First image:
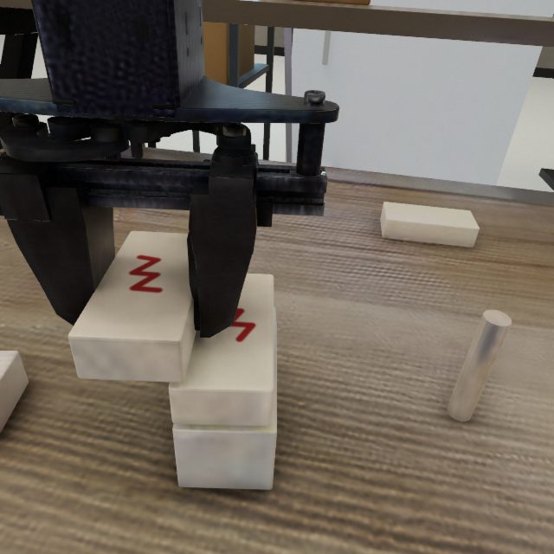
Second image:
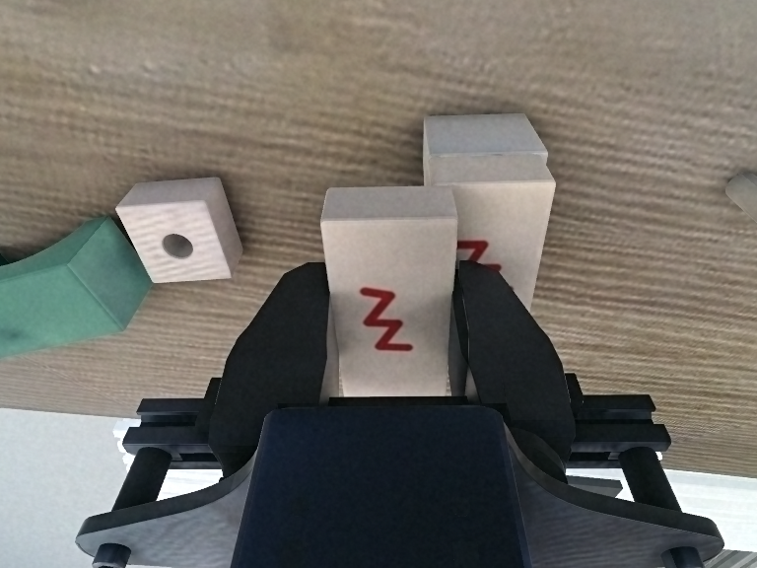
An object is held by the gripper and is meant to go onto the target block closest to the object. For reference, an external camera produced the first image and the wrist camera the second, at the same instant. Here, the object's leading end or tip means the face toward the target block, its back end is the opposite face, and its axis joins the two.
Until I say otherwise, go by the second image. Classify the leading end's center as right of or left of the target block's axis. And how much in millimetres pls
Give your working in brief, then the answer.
Leading end at (391, 286), target block at (482, 284)
Gap along the axis ≈ 0.7 mm
Pushed straight on, it lands at (391, 284)
Its miss has a component of 90.3 px left
Scale that way ≈ 3.74 px/mm
Offset = 90.3 / 3.74 = 24.1 mm
Answer: left, 24.1 mm
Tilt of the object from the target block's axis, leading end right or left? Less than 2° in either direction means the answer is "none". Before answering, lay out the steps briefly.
Leading end at (391, 286)
10 mm back along its center line: (391, 310)
If it were straight, that would be at (391, 311)
The difference has a component of 0.2 px right
At about 3.93 px/mm, that's 0.2 / 3.93 = 0.1 mm
Its back end leans asin(0.1 / 10) = 1° that way, so its leading end points left
Answer: none
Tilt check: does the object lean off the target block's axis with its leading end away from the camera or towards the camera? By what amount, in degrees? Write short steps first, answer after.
If it were straight, the object would be seen about 39° from end-on
It's seen about 39° from end-on
Its back end leans 39 - 39 = 0°
Answer: 0°
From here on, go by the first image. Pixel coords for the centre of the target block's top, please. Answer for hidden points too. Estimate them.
(230, 320)
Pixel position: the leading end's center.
(155, 314)
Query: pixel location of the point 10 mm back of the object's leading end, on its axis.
(152, 289)
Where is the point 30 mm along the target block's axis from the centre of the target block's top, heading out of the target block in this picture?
(230, 239)
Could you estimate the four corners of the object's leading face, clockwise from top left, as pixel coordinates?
(135, 265), (211, 269), (184, 384), (75, 380)
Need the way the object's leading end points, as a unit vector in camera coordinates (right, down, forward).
[-0.06, 0.84, 0.53]
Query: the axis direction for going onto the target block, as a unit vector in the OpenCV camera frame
[-0.05, 0.84, 0.54]
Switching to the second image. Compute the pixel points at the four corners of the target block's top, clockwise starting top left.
(430, 183), (559, 180), (521, 360), (425, 361)
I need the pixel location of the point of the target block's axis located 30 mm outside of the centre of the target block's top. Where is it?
(502, 370)
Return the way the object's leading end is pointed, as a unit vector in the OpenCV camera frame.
[0.02, -0.62, 0.78]
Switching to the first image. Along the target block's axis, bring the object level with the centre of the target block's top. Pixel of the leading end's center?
(155, 316)
